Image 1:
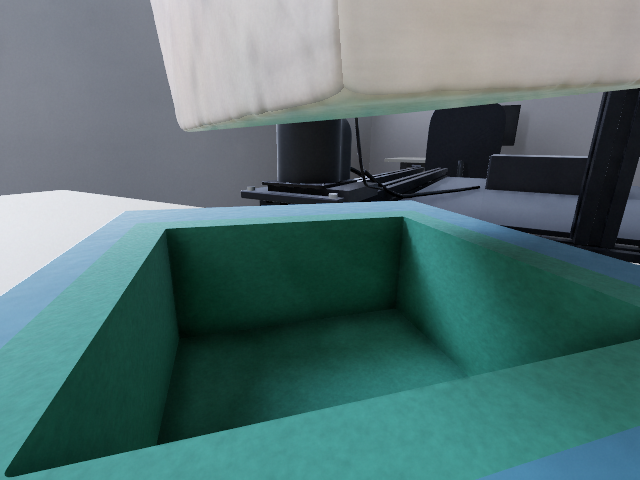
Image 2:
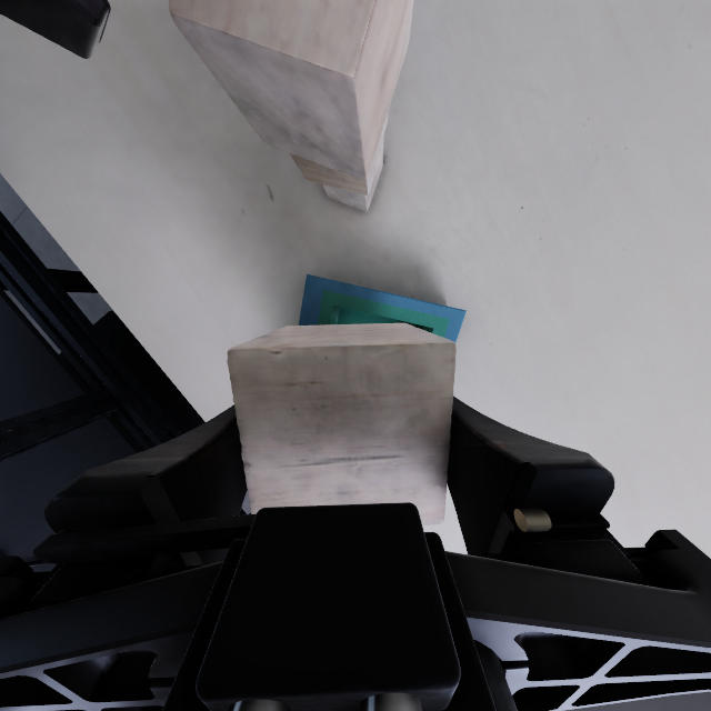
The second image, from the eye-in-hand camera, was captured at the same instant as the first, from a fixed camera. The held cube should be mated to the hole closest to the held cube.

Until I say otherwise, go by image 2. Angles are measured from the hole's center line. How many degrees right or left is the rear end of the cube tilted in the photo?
7° right.
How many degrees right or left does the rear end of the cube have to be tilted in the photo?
7° left.
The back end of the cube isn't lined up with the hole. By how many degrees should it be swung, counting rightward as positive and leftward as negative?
-7°
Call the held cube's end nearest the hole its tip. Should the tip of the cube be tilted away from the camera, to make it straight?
No
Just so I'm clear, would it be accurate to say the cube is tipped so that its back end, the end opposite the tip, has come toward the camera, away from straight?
Yes
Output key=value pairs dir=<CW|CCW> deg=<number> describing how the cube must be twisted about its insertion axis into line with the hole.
dir=CW deg=14
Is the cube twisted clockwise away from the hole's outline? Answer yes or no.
No
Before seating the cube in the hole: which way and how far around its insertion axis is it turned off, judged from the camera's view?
counterclockwise 14°
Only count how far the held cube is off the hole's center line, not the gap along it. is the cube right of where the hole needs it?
no
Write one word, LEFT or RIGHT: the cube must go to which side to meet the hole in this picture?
RIGHT
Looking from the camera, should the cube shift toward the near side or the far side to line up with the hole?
Near side
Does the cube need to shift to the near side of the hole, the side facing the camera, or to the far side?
near
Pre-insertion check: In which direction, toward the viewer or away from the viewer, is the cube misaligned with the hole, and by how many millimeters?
Away from the viewer, 6.7 mm
